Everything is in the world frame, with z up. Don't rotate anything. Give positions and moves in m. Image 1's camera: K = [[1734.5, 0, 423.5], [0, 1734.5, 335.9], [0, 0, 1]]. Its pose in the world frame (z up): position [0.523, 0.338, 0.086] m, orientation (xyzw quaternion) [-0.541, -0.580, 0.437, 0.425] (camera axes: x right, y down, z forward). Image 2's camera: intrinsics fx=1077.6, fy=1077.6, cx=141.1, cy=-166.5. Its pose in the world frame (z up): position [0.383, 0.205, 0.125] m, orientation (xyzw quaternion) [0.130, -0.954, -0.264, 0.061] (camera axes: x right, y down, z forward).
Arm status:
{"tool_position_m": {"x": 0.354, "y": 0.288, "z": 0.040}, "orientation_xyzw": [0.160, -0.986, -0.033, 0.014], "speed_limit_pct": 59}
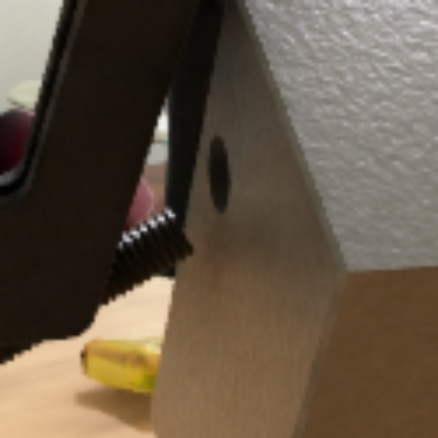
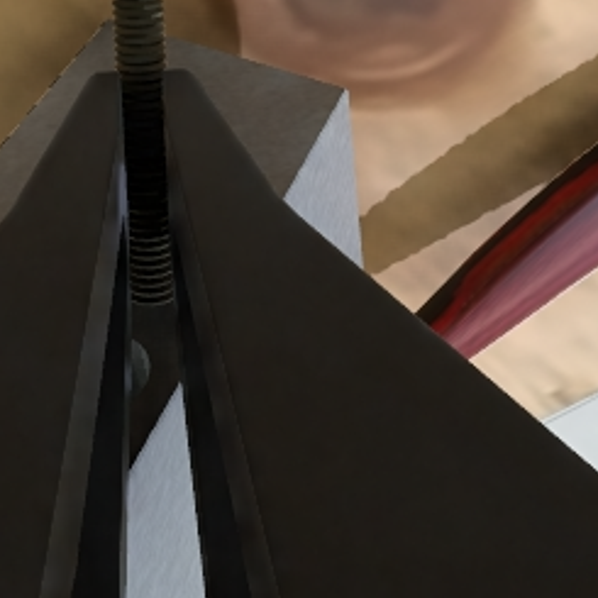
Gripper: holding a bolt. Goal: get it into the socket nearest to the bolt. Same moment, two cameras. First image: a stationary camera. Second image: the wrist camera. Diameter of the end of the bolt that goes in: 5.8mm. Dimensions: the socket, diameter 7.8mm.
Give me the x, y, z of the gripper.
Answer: {"x": 0.354, "y": 0.288, "z": 0.040}

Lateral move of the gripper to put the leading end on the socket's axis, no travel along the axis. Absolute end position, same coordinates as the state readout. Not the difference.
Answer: {"x": 0.358, "y": 0.290, "z": 0.046}
